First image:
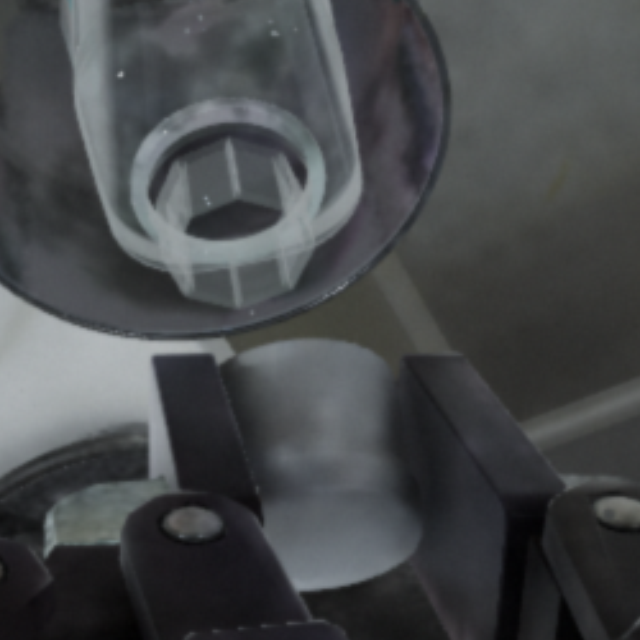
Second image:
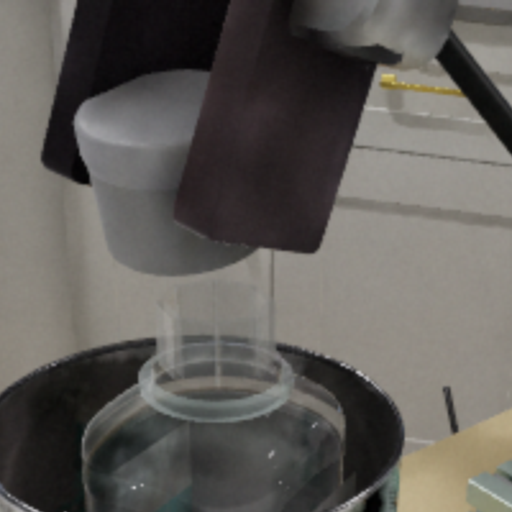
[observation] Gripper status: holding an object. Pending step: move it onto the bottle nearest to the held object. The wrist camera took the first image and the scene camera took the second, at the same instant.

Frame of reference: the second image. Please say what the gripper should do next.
Swing the object's rear end 9° right and 10° away from the camera, pivoting on its leading end. Shift the object 3 mm right and 10 mm away from the camera. Then slide it straight on.
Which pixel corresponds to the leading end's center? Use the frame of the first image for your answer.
(293, 394)
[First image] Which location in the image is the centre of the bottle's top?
(238, 251)
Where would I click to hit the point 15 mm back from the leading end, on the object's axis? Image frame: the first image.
(312, 512)
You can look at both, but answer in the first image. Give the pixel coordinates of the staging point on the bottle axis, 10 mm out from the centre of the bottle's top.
(246, 306)
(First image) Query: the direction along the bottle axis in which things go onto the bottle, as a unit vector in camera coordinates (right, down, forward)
[-0.01, -0.61, 0.79]
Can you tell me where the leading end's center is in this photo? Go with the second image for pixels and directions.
(191, 231)
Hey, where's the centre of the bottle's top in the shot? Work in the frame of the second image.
(216, 300)
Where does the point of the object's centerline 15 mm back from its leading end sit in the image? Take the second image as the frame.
(170, 133)
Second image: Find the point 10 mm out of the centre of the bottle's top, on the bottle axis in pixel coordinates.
(215, 239)
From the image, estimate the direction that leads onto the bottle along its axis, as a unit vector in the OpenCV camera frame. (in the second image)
[-0.09, 0.88, 0.47]
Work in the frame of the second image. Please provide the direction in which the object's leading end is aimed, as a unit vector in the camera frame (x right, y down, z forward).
[0.02, 0.76, 0.65]
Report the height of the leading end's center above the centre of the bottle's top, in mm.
15 mm
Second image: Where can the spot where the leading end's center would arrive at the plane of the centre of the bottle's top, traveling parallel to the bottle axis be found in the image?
(194, 328)
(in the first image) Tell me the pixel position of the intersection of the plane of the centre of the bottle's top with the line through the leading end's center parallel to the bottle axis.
(277, 310)
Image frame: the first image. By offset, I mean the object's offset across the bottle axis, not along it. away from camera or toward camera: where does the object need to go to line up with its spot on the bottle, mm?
toward camera, 10 mm
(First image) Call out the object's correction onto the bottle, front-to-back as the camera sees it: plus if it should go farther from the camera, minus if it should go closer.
-10 mm
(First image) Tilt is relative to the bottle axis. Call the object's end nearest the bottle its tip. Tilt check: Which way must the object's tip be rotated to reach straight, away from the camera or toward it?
The tip must be rotated 14° away from the camera.
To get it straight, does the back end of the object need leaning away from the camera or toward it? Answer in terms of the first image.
Toward the camera
